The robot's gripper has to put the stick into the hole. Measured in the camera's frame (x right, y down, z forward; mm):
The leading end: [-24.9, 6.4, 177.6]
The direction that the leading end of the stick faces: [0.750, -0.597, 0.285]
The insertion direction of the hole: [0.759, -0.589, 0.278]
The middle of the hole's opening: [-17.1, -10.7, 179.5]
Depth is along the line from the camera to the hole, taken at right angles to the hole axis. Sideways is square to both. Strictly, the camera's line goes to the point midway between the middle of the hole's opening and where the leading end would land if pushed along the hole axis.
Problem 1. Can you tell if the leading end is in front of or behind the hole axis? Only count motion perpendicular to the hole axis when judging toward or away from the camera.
Behind
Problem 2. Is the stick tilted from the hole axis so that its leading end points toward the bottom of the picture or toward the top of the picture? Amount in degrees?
Up, 1°
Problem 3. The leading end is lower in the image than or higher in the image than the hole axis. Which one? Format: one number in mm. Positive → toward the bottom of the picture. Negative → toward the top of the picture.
8.9
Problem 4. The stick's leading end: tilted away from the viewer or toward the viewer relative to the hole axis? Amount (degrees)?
Away, 1°
